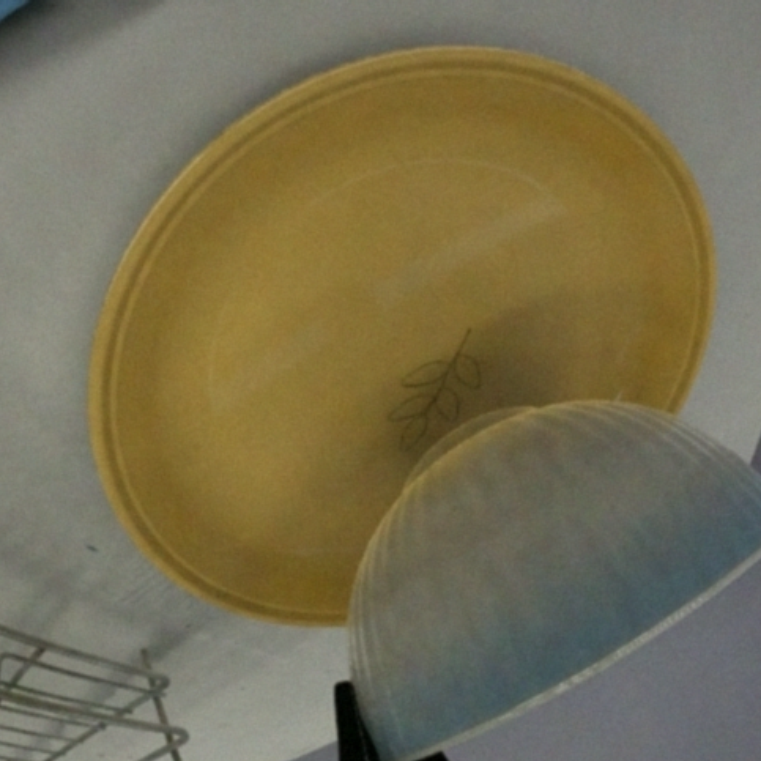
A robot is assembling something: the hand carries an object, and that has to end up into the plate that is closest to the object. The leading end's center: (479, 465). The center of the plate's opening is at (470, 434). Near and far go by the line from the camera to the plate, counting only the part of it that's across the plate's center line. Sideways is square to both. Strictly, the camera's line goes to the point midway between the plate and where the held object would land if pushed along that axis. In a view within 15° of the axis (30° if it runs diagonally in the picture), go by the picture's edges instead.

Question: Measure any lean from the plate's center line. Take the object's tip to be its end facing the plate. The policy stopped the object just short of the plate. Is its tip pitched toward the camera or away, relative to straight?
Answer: Its tip is pitched toward the camera.

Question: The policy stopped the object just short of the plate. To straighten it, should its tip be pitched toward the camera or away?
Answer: Its tip should be pitched away from the camera.

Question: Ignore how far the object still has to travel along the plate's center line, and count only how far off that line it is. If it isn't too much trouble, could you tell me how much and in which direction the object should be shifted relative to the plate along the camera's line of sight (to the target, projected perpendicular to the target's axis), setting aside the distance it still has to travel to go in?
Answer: 8 mm toward the camera

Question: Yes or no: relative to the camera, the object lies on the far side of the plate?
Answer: Yes
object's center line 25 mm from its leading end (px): (523, 536)
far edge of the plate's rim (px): (547, 548)
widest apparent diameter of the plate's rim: 650 px
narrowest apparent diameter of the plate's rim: 505 px
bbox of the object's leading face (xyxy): [399, 403, 551, 516]
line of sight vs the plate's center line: 49 degrees
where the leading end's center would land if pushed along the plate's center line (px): (471, 454)
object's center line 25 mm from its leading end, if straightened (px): (522, 529)
